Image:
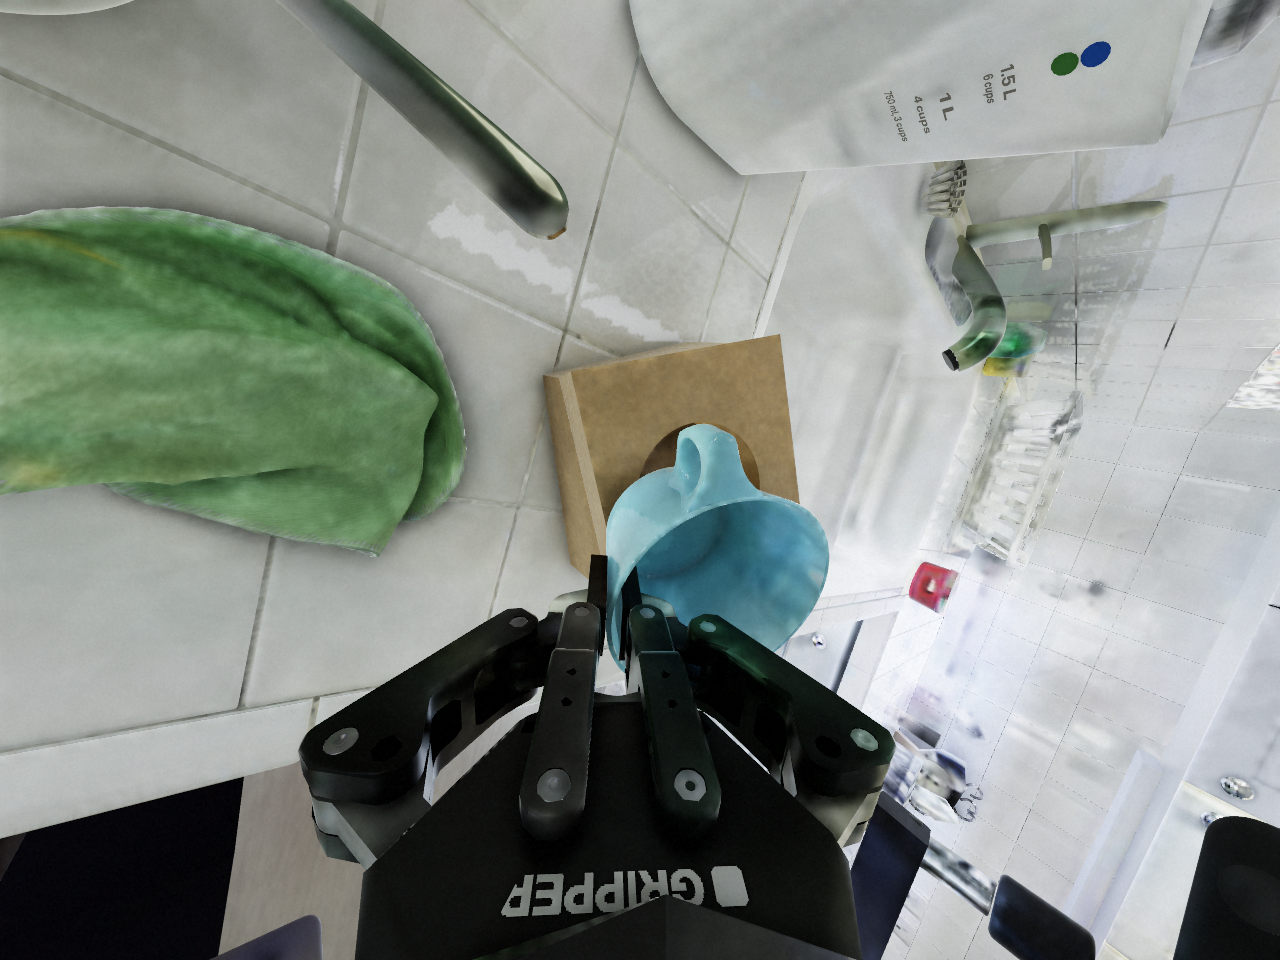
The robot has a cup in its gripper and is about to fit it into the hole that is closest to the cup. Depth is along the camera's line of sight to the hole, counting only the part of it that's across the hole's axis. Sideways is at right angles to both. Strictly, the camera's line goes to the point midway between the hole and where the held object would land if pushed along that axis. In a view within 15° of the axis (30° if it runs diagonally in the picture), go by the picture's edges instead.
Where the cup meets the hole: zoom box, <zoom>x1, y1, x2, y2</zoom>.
<zoom>460, 300, 870, 710</zoom>
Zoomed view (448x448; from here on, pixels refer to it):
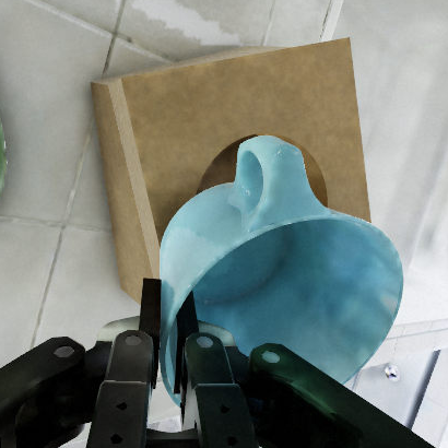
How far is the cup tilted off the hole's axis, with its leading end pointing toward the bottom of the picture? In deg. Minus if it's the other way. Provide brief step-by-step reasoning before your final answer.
Leading end at (225, 243)
50 mm back along its center line: (272, 310)
If it were straight, that would be at (280, 273)
The difference has a component of 38.6 px toward the bottom of the picture
At about 2.58 px/mm, that's 38.6 / 2.58 = 15.0 mm
Its tail end leans asin(15.0 / 50) = 17° that way, so its leading end points toward the top of the picture
Answer: -17
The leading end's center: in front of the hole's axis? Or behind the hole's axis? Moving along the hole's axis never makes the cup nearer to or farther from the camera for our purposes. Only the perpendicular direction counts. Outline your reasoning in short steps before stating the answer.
Leading end at (225, 243), hole at (264, 210)
Gap along the axis ≈ 9.6 mm
Pushed straight in, it lands at (217, 238)
Its miss has a component of 32.3 px toward the viewer
Scale that way ≈ 1.7 px/mm
Offset = 32.3 / 1.7 = 19.0 mm
Answer: in front
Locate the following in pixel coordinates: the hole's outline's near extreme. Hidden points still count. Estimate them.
(199, 181)
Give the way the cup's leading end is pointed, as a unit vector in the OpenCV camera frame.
[-0.31, -0.44, 0.84]
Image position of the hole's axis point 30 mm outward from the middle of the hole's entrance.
(297, 221)
